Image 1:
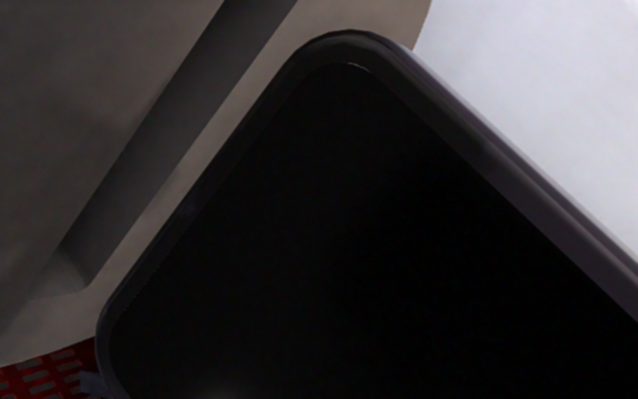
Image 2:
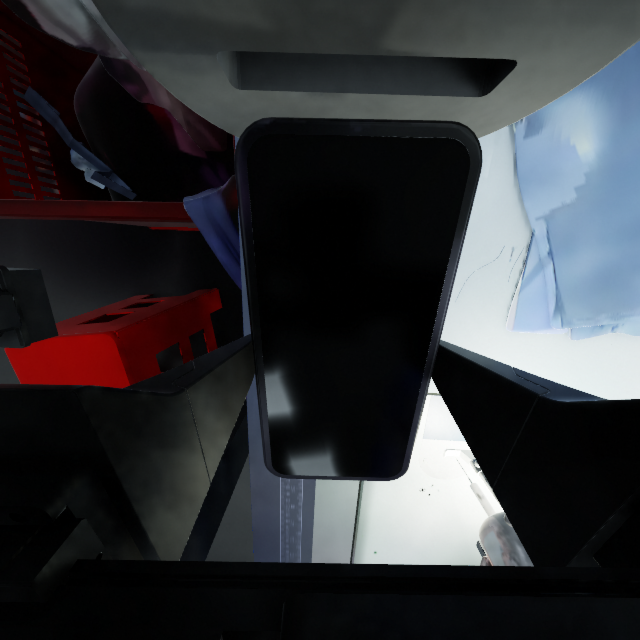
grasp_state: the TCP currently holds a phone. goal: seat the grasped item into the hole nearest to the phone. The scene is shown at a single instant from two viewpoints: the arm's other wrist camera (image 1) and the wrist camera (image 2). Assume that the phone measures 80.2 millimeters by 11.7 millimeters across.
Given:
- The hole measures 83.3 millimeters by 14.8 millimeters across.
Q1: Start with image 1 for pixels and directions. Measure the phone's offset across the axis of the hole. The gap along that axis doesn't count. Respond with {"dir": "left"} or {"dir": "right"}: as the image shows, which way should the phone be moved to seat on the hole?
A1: {"dir": "left"}

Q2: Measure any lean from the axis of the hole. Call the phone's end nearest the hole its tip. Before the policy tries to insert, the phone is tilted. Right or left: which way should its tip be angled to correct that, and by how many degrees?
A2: Right, 4 degrees

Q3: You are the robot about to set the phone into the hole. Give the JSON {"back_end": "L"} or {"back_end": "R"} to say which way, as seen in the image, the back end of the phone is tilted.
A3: {"back_end": "R"}

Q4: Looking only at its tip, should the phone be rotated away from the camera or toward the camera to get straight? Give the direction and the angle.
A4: Away from the camera, 5°

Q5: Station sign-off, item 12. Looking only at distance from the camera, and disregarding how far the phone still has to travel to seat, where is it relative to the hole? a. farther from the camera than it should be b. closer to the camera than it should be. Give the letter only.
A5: a

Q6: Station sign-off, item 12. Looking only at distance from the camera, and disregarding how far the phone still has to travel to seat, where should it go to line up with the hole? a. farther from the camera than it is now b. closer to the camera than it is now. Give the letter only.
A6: b
